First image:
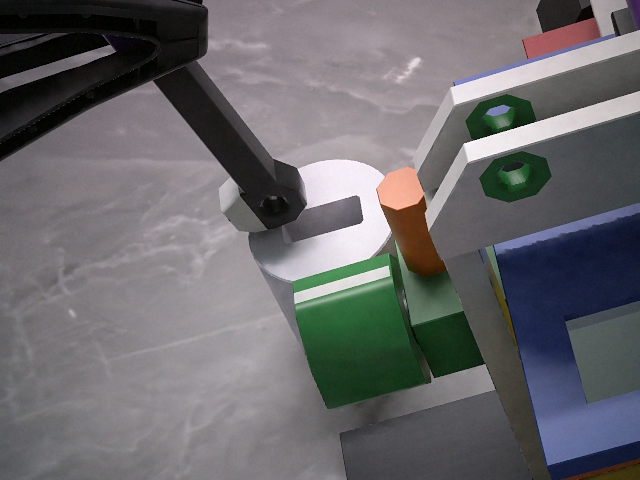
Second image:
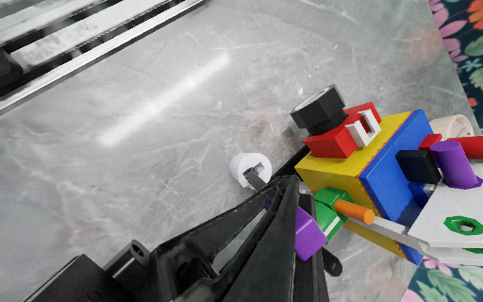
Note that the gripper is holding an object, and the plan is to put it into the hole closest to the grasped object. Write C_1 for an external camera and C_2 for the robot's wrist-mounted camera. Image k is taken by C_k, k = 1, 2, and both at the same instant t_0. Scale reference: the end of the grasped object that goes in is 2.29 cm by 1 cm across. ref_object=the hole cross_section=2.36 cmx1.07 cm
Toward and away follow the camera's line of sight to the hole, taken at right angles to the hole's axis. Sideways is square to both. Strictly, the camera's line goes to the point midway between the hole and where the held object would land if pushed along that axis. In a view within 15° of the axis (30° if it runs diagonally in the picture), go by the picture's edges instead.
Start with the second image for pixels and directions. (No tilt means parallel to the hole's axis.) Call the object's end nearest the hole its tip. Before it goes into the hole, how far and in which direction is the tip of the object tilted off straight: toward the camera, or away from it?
5° away from the camera
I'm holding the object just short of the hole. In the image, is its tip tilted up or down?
Up
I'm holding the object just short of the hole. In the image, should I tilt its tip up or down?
Down
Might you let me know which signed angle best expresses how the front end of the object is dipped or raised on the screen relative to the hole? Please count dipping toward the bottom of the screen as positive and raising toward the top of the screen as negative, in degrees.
-8°
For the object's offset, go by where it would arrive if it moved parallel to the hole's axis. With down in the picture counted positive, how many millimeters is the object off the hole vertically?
7.5 mm
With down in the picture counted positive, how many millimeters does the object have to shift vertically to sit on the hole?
-7.5 mm
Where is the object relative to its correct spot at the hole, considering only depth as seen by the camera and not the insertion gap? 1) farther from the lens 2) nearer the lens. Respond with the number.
2
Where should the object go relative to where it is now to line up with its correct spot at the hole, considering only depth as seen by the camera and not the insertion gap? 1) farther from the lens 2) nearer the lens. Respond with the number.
1
